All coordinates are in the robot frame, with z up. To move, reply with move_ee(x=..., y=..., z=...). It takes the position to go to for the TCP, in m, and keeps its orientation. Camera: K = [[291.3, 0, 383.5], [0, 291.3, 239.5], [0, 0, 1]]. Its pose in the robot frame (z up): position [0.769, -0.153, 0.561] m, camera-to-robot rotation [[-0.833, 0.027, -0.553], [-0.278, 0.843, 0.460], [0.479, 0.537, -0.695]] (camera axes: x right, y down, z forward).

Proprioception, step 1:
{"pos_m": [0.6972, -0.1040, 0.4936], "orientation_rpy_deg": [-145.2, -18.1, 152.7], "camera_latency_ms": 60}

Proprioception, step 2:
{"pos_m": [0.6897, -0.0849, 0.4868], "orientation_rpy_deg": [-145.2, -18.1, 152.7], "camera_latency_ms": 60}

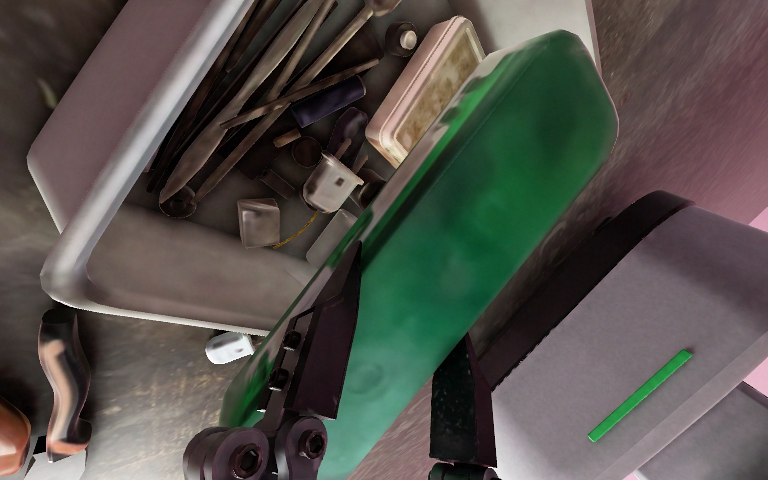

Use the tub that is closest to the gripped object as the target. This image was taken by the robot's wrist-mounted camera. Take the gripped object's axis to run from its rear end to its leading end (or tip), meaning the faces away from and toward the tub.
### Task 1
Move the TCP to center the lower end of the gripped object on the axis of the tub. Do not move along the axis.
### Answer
move_ee(x=0.6814, y=-0.1243, z=0.4868)
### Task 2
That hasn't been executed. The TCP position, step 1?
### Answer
[0.6972, -0.1040, 0.4936]
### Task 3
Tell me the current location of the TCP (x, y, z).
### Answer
[0.6897, -0.0849, 0.4868]
